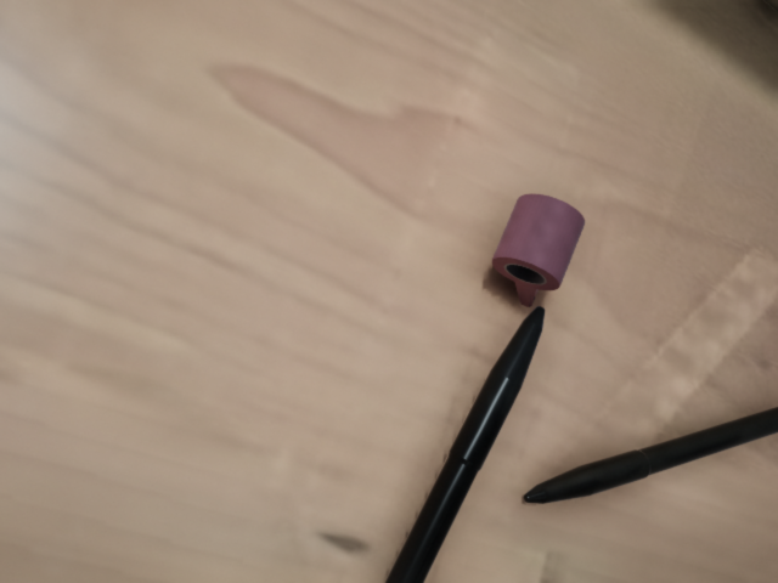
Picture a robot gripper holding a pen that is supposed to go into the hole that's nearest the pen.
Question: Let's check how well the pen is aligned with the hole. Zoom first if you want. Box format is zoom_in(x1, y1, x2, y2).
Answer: zoom_in(440, 220, 640, 420)
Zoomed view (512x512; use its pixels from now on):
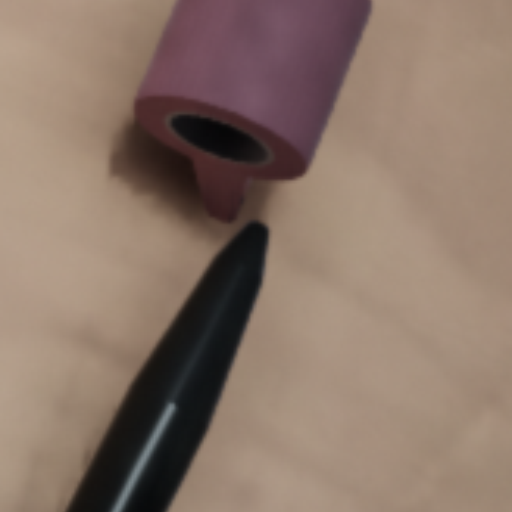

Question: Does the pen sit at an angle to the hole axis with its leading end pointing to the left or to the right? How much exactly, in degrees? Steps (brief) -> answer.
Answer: Leading end at [260, 223]
20 mm back along its center line: [167, 410]
If it were straight, that would be at [183, 416]
The difference has a component of 16.8 px to the left
At about 11.1 px/mm, that's 16.8 / 11.1 = 1.5 mm
Its rear end leans asin(1.5 / 20) = 4° that way, so its leading end points to the right
Answer: 4° right

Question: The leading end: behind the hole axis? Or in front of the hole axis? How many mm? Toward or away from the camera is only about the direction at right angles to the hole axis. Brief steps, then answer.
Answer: Leading end at [260, 223], hole at [218, 139]
Gap along the axis ≈ 4.8 mm
Pushed straight in, it lands at [278, 178]
Its miss has a component of 15.8 px away from the viewer
Scale that way ≈ 3.37 px/mm
Offset = 15.8 / 3.37 = 4.7 mm
Answer: 4.7 mm behind

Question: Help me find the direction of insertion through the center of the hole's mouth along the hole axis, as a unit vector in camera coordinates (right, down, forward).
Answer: [0.40, -0.89, 0.22]

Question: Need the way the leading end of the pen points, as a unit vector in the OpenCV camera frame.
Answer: [0.47, -0.86, 0.19]

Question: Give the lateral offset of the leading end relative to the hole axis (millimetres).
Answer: 8.0
